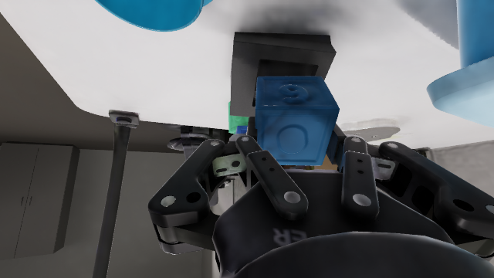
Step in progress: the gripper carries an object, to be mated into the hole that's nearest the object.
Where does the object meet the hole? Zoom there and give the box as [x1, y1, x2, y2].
[190, 10, 370, 190]
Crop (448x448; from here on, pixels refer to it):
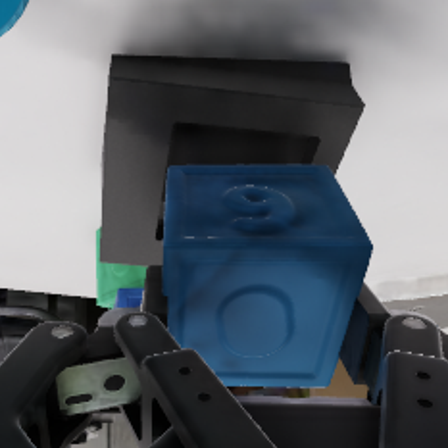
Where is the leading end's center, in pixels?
(239, 233)
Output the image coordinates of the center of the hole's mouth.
(230, 193)
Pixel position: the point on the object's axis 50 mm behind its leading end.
(255, 317)
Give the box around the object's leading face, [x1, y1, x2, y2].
[165, 162, 329, 292]
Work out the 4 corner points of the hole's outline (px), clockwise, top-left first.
(173, 120), (321, 137), (277, 251), (154, 240)
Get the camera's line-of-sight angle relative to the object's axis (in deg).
30°
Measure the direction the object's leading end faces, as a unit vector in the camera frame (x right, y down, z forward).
[0.06, -0.64, 0.77]
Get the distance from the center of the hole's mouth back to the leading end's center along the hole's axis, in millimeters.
27 mm
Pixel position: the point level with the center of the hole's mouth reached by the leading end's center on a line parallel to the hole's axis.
(232, 192)
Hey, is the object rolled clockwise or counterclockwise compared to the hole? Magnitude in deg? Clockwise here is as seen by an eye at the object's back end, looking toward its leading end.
Counterclockwise, 8°
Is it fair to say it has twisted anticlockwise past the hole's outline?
Yes
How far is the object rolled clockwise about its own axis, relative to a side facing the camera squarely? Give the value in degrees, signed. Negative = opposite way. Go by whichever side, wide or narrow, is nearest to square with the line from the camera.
+15
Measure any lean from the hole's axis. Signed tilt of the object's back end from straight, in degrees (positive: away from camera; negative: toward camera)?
-8°
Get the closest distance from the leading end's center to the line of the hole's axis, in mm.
1 mm
